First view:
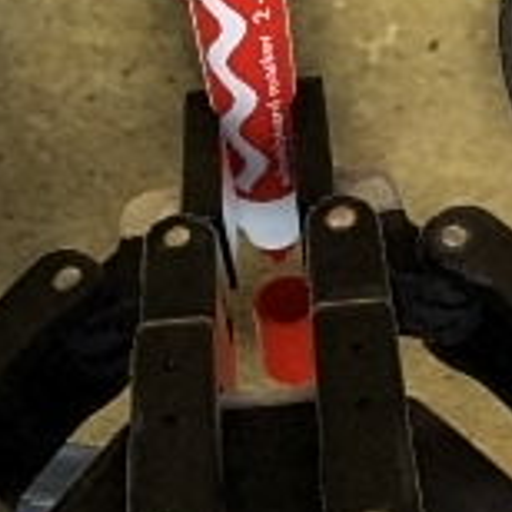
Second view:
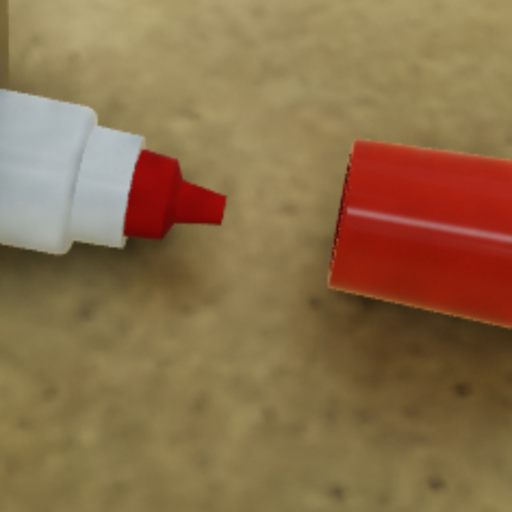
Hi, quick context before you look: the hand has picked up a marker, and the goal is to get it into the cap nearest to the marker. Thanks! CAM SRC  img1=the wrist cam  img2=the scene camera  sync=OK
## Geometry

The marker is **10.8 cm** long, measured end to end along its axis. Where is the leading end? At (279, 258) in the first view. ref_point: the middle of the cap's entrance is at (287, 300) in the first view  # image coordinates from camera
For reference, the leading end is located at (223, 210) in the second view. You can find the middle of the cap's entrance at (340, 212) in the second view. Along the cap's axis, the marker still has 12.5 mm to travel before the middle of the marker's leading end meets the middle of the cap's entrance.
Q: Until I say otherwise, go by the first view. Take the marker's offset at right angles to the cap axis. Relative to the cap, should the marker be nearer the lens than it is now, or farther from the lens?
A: Nearer
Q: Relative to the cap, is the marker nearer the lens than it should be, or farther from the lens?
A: Farther
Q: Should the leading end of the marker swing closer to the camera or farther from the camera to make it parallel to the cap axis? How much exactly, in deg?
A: 1° closer
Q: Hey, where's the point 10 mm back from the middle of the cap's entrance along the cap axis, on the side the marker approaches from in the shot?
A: (282, 273)
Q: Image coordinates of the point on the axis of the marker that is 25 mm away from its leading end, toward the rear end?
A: (266, 180)
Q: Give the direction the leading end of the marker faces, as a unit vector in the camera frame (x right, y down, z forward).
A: [0.13, 0.71, 0.70]
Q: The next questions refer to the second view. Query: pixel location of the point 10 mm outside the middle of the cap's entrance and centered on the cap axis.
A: (249, 196)
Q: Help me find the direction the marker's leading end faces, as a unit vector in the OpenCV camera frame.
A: [0.98, 0.19, 0.00]
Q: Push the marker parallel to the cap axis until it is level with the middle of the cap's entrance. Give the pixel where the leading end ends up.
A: (336, 230)
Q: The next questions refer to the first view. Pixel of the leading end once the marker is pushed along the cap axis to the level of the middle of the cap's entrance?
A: (285, 292)
